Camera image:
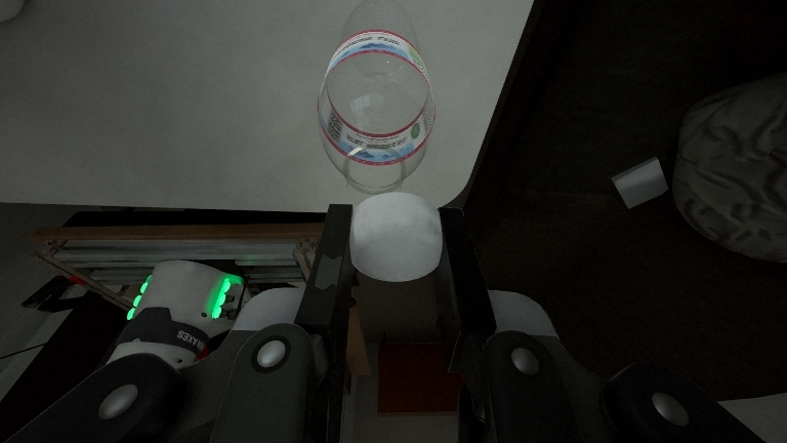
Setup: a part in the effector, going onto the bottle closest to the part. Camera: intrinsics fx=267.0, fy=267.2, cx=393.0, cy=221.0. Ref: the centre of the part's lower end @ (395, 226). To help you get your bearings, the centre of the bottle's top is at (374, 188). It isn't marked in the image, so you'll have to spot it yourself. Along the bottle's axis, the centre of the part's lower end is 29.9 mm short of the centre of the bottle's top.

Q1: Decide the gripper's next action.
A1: Tilt the part's tail end 3° away from the camera, pivoting on its leading end. Shift the part 8 mm left and 11 mm away from the camera. Then slide it straight on.
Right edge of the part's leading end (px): (441, 227)
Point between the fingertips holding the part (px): (395, 232)
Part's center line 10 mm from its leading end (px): (395, 252)
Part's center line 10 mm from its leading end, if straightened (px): (396, 253)
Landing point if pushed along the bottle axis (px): (393, 166)
